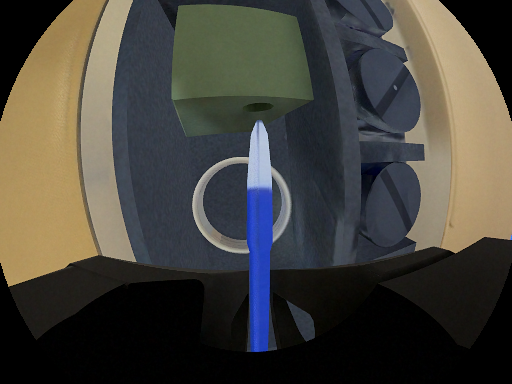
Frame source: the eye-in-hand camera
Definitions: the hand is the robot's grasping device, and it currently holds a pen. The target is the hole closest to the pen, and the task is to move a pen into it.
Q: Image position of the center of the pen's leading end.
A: (259, 121)
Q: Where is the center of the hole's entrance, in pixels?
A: (257, 107)
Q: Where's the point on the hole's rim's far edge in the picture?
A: (258, 111)
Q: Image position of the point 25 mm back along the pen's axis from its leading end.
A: (259, 167)
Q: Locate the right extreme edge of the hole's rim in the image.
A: (273, 106)
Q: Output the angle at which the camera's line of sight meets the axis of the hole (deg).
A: 74
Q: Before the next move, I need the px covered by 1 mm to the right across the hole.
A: 2.0
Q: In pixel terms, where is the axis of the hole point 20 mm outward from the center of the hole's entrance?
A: (261, 146)
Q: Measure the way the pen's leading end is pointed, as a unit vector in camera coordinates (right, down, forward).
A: [0.00, -0.99, 0.11]
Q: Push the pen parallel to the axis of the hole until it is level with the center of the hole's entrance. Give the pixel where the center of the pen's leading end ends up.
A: (258, 108)
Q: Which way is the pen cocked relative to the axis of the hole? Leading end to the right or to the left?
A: Right
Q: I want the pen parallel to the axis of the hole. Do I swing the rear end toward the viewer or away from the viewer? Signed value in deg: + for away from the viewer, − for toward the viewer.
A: 17
